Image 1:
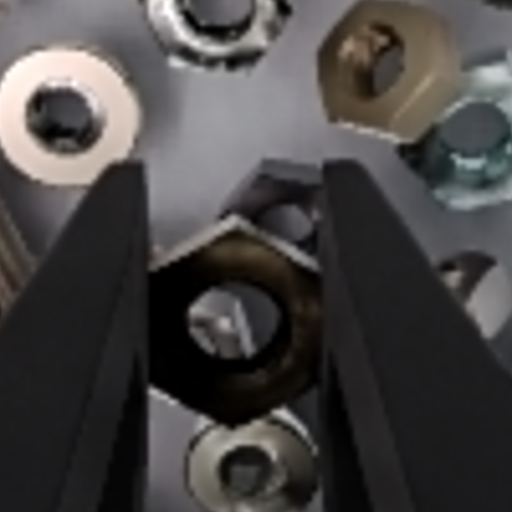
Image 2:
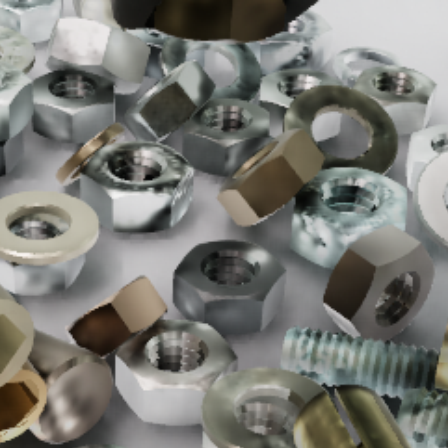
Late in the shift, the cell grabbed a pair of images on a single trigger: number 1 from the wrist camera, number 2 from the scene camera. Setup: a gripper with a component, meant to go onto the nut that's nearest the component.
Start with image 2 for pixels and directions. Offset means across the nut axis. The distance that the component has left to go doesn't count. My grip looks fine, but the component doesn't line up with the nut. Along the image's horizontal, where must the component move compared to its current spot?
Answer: To the right of it.
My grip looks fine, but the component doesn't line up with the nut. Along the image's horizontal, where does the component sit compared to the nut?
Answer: To the left of it.
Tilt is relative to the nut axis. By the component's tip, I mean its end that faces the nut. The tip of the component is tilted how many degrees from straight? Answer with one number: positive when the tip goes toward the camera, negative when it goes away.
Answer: +15°
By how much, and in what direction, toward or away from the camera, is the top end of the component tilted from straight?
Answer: 15° away from the camera
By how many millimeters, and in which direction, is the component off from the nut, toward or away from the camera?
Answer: 4.3 mm away from the camera
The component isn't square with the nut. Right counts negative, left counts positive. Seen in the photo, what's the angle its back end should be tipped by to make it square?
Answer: 2°
